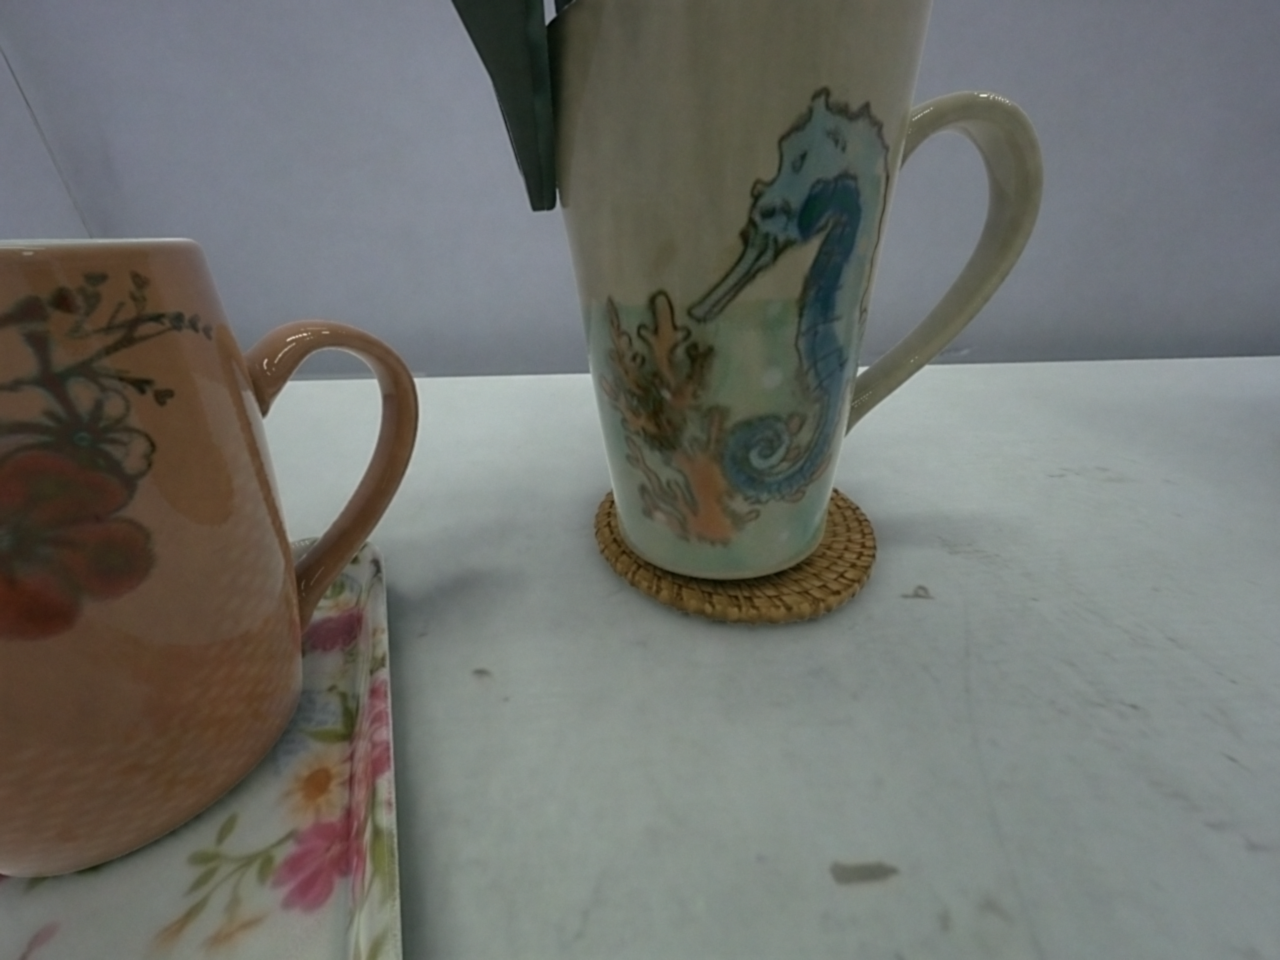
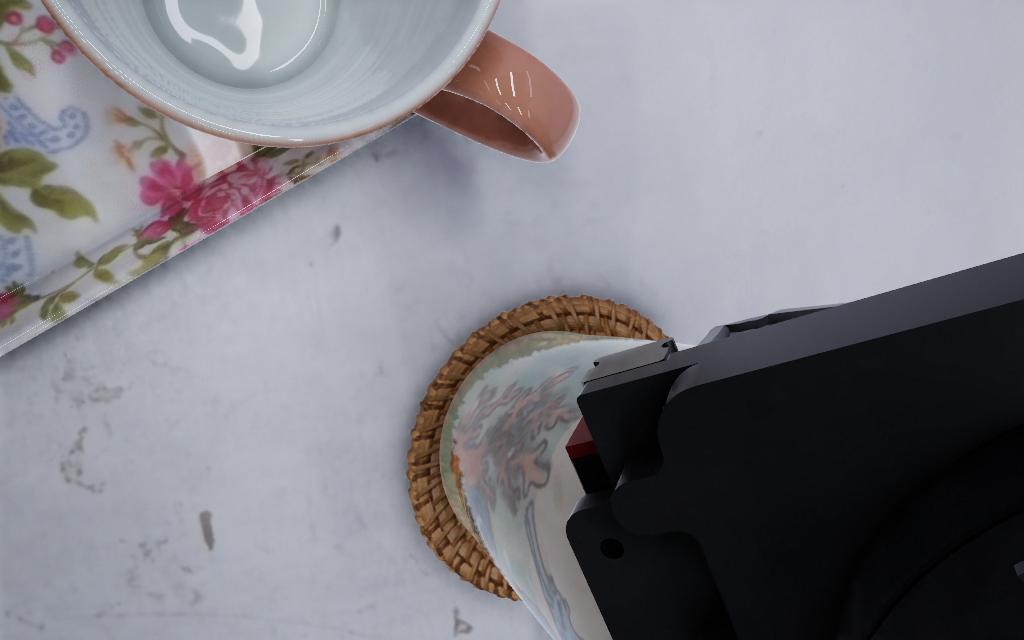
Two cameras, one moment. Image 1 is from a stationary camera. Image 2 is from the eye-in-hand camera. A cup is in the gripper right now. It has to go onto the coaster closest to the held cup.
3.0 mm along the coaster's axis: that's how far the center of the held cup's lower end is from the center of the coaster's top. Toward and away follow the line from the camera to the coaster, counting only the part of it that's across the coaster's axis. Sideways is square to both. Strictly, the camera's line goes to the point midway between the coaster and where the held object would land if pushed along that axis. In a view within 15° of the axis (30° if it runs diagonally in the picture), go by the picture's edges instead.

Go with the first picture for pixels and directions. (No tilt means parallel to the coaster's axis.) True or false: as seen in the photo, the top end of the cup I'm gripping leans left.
True
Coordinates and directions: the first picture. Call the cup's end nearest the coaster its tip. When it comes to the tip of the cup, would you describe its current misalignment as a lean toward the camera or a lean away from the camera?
Toward
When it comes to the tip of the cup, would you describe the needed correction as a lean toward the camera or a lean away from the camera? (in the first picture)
Away
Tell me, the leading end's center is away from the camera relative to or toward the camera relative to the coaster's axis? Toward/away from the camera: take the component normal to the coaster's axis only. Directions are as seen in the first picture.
Toward
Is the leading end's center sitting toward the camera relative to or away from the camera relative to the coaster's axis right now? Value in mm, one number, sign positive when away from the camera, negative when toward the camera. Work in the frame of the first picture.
-10
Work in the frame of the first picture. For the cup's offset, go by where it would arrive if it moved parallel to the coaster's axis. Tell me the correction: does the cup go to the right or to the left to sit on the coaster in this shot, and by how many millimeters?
To the right, 6 millimeters
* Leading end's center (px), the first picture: (717, 518)
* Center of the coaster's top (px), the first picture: (733, 513)
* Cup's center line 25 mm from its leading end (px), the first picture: (718, 458)
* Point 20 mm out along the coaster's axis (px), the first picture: (738, 468)
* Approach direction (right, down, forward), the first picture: [0.00, 0.88, 0.47]
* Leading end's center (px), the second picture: (547, 444)
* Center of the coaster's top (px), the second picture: (567, 459)
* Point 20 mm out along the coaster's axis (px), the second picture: (593, 479)
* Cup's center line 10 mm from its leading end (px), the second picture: (560, 451)
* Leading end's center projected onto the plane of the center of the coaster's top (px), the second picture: (543, 441)
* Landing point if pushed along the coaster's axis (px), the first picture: (717, 525)
